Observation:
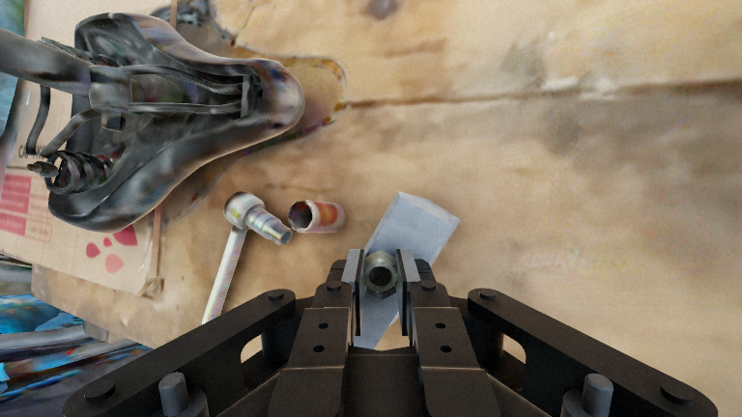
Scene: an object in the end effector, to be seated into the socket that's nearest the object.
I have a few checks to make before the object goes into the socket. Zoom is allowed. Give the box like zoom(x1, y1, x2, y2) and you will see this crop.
zoom(320, 190, 460, 330)
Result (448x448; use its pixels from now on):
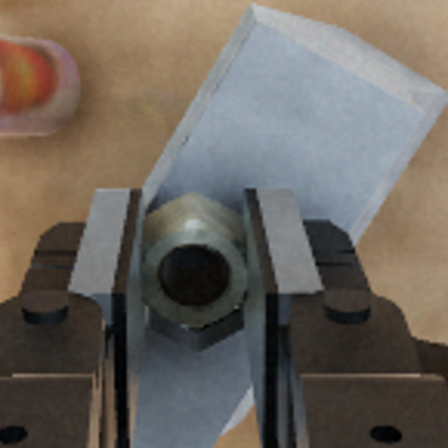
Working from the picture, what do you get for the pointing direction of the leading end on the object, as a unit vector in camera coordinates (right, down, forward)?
[0.02, -0.28, 0.96]
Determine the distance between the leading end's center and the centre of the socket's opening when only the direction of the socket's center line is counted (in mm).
4
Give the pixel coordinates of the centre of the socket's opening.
(197, 298)
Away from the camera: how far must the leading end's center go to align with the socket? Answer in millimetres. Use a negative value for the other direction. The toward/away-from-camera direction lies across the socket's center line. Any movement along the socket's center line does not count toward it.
11
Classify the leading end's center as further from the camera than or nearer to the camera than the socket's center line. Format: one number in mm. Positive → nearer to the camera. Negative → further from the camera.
11
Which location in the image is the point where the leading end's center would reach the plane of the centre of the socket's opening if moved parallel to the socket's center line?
(192, 232)
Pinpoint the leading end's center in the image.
(193, 242)
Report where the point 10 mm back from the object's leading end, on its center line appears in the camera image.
(193, 274)
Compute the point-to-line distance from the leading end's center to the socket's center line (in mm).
11
